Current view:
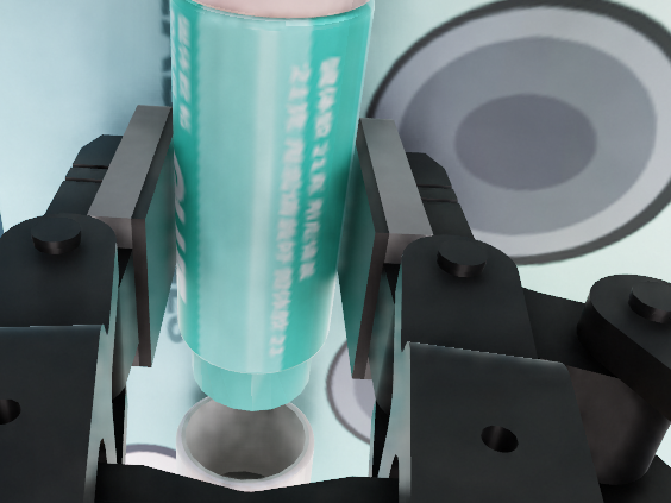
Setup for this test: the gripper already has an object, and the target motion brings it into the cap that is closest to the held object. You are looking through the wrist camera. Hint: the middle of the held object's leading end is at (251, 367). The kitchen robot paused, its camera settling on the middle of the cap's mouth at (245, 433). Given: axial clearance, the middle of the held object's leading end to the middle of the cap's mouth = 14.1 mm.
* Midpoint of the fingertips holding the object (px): (261, 188)
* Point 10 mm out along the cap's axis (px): (247, 393)
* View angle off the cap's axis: 44.9°
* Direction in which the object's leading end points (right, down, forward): [-0.05, 0.78, 0.62]
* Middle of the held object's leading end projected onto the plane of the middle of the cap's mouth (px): (248, 424)
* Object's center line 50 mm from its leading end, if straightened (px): (263, 93)

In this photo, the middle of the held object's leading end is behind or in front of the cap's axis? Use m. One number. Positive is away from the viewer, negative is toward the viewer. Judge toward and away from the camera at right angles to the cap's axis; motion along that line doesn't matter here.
0.002

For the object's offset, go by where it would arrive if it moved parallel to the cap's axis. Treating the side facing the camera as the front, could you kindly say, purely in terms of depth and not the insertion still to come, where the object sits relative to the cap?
Behind it

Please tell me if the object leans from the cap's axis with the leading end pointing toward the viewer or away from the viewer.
Away

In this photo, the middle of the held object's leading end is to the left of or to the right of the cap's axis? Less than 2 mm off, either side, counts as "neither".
neither
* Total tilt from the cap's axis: 4.1°
